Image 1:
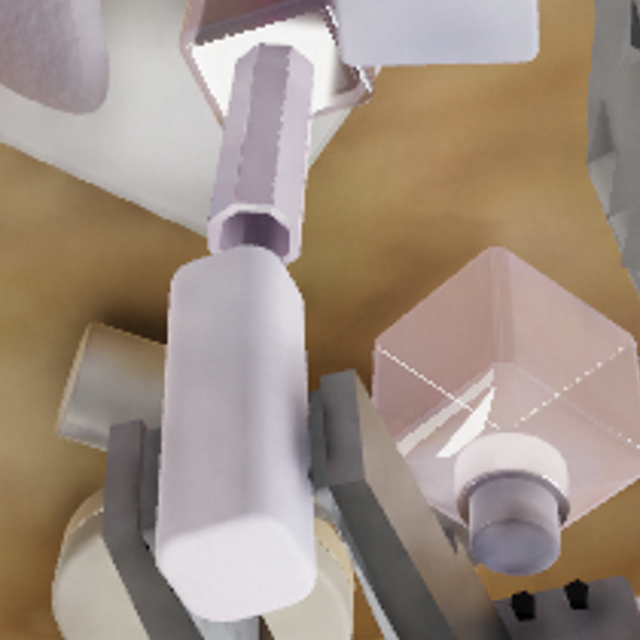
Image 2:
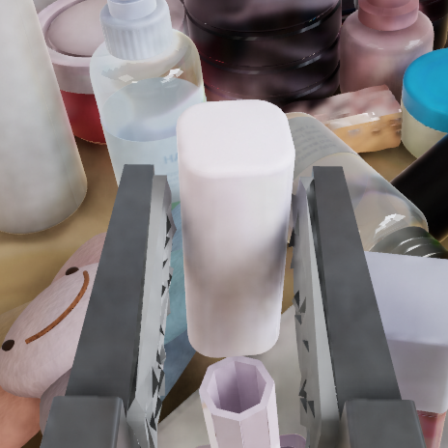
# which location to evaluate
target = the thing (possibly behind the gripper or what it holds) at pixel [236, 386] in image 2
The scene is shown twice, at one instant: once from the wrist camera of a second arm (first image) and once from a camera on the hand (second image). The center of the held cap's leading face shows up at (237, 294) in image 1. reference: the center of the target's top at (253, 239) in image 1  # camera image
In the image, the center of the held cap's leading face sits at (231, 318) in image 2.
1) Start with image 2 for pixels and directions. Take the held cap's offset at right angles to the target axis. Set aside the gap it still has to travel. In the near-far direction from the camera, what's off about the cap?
It's too far from the camera.
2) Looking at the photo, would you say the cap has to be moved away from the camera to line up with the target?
No
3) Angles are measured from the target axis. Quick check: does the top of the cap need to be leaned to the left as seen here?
Yes.
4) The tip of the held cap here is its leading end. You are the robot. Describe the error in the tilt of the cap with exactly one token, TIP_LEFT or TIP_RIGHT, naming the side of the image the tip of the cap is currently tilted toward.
TIP_LEFT
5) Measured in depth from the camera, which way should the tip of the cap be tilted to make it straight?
Toward the camera
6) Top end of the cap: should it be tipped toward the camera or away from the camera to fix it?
away
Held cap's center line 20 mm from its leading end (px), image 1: (236, 409)
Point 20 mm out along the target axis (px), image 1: (239, 342)
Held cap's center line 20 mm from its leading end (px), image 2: (232, 244)
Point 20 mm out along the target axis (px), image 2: (226, 322)
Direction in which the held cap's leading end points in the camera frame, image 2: [0.00, 0.74, 0.68]
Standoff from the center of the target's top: 15 mm
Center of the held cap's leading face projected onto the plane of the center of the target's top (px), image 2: (239, 367)
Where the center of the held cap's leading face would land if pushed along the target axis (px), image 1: (247, 217)
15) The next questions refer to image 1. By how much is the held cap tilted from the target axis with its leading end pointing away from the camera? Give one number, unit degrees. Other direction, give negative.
1
